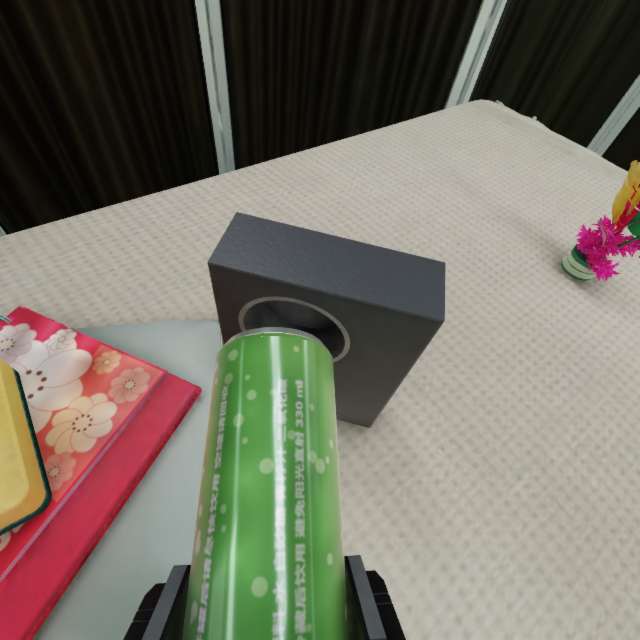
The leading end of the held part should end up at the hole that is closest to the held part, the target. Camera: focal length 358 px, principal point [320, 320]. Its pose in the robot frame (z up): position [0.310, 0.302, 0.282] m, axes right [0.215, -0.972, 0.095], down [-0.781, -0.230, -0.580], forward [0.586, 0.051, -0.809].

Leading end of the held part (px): [275, 349]
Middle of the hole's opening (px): [293, 335]
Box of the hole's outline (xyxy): [243, 300, 344, 362]
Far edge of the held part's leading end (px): [269, 368]
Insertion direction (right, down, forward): [0.22, -0.78, 0.59]
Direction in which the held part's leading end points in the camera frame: [-0.03, -0.87, 0.50]
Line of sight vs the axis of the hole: 57.7 deg
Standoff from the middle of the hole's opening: 0.0224 m
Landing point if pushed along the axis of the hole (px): [287, 314]
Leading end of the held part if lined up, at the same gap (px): [282, 368]

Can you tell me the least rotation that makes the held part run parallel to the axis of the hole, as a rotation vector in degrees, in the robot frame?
[0, 6, -15]

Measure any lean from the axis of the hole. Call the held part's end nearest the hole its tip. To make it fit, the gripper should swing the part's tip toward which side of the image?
Right

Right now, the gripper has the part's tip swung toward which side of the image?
Left

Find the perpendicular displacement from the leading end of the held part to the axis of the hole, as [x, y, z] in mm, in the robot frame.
[0.0, -3.7, -18.3]

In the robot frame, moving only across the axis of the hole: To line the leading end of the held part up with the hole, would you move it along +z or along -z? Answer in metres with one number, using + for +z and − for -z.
-0.0183

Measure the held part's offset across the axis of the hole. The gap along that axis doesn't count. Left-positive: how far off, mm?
6.5 mm

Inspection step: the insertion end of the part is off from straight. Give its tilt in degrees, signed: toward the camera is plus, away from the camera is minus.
3.3°

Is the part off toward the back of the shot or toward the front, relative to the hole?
Toward the front

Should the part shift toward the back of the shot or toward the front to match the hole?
Toward the back
